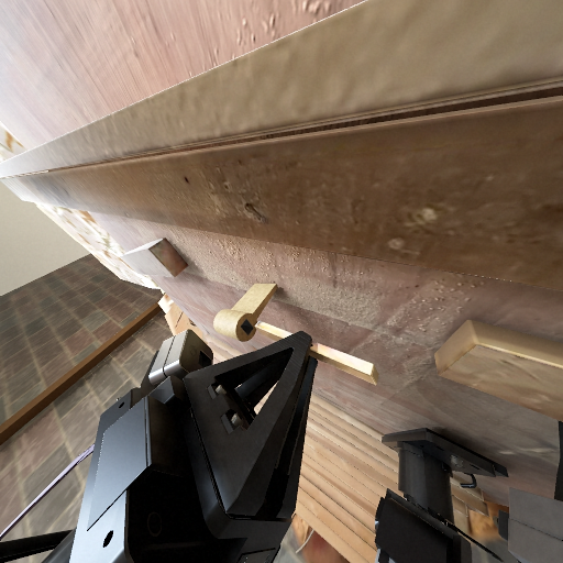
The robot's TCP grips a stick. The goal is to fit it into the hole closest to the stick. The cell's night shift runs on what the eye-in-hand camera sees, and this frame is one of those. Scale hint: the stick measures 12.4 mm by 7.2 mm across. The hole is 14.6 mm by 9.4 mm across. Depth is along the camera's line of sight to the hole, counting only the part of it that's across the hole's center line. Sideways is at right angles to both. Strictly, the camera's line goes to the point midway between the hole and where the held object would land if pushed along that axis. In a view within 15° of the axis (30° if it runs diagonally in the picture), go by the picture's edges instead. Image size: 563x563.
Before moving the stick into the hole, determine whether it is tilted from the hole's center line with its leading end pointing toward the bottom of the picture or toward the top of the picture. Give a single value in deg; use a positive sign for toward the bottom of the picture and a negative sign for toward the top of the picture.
-6

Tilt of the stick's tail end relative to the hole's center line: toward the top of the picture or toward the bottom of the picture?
down

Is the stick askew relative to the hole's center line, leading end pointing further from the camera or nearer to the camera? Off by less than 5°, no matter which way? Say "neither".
neither

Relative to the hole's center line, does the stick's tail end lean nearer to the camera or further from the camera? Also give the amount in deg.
1° nearer

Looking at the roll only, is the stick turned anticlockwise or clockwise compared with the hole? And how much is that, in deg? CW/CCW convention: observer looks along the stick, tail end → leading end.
Unclear from this view: probably between 11° clockwise and 18° anticlockwise. A closer look or another angle would help.

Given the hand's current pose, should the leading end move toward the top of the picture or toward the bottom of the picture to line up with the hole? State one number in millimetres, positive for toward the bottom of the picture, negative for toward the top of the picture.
3.0

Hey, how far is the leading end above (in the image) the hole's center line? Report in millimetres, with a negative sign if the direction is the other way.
3.0

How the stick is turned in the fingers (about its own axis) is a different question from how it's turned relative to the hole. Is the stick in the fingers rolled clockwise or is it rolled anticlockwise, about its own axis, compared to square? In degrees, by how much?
Unclear from this view: probably between 18° clockwise and 11° anticlockwise. I'd look again from closer, or from another side.

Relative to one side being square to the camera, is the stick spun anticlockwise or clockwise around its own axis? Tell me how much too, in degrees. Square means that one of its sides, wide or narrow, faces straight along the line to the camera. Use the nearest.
Can't tell exactly from this view: somewhere between 34° clockwise and 6° clockwise. I'd look again from closer, or from another side.

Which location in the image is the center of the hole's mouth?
(247,327)

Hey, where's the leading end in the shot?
(259,327)

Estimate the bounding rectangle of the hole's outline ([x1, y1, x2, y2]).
[240, 318, 253, 335]

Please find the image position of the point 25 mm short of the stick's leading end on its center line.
(278,334)

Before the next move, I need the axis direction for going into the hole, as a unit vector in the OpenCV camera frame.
[-0.79, 0.00, 0.62]

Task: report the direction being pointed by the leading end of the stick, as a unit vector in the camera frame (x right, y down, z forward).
[-0.75, -0.09, 0.65]

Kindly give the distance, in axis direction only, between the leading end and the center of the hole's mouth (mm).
14.1

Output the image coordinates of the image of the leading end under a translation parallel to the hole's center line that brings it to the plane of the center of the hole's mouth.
(249,324)

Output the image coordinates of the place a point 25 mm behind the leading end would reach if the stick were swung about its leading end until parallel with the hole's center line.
(279,332)

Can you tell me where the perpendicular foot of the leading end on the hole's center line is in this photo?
(257,329)
